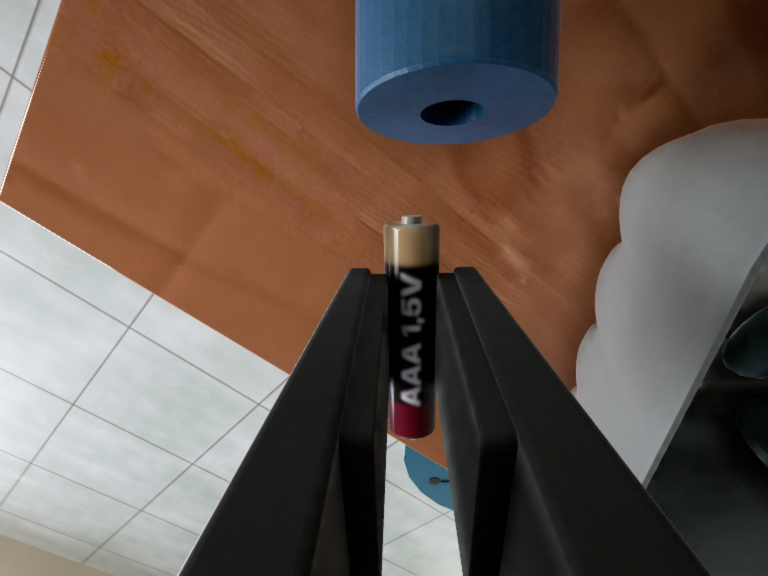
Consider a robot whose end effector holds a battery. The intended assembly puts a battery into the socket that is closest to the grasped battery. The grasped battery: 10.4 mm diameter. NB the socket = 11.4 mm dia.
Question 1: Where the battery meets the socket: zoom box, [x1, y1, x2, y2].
[250, 30, 700, 480]
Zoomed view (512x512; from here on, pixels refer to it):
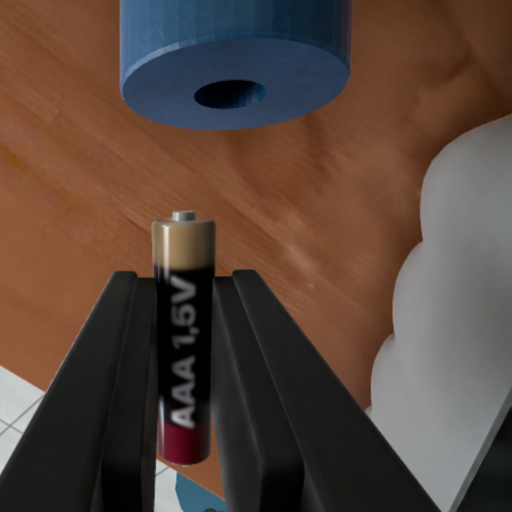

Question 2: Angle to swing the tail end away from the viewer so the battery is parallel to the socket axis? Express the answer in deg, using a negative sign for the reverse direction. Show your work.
If it were straight, the battery would be seen about 83° from end-on
It's seen about 96° from end-on
Its tail end leans 96 - 83 = 13° away from the viewer, so its leading end points toward the viewer
So: -13
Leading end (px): (184, 211)
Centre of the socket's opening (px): (229, 95)
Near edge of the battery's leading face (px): (182, 214)
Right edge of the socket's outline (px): (267, 94)
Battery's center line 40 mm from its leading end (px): (183, 428)
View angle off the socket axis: 69 degrees
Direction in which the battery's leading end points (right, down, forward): [-0.02, -0.96, -0.28]
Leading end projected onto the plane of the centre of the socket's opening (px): (185, 95)
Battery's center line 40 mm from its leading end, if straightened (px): (181, 455)
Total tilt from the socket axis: 13 degrees
